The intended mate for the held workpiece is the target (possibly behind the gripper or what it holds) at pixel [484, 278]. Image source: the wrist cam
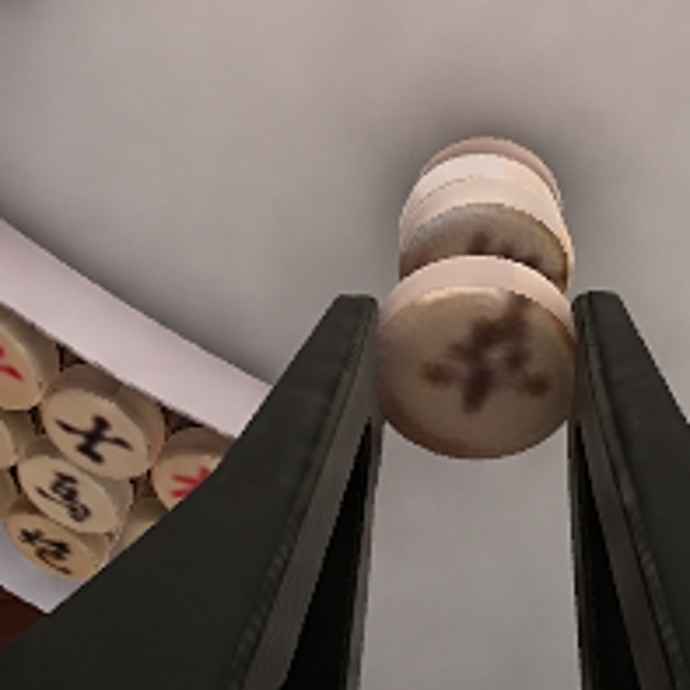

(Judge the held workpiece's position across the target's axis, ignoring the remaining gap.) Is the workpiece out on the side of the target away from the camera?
No
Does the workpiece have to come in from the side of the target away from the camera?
No
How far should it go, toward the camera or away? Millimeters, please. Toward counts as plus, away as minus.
-1.5 mm
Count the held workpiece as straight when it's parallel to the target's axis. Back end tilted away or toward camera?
toward
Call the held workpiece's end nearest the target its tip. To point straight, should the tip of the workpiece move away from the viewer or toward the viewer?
toward
